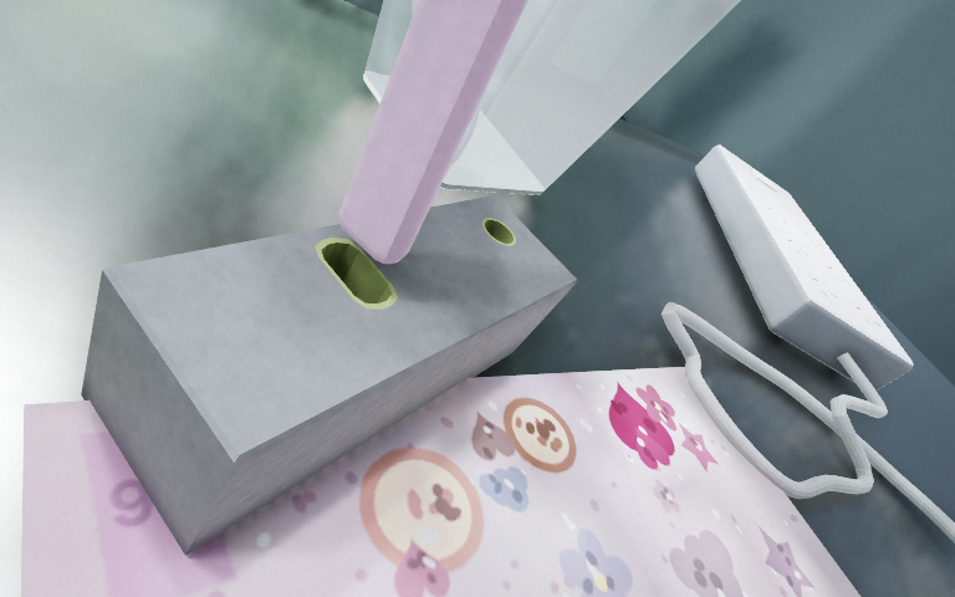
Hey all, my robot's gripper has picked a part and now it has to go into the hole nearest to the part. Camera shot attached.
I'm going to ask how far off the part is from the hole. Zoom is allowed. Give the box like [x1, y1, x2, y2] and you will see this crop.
[230, 0, 690, 460]
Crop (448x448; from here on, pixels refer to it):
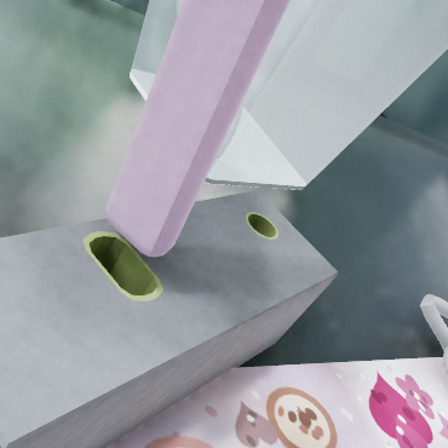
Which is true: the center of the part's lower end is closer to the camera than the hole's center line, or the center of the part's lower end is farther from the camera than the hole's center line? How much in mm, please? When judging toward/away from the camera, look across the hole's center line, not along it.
2.7 mm farther
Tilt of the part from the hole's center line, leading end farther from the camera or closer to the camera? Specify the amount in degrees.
5.4 deg closer
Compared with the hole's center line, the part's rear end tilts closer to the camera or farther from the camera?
Farther
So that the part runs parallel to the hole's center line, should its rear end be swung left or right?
Right
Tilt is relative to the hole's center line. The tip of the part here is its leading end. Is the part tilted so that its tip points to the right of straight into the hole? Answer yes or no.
yes
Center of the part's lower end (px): (135, 239)
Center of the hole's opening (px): (123, 265)
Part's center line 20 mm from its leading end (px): (172, 147)
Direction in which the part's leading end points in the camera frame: [-0.43, 0.74, 0.51]
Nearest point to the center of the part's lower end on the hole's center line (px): (133, 247)
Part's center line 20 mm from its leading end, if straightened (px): (180, 157)
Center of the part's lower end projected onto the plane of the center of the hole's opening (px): (125, 256)
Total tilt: 7.9 deg
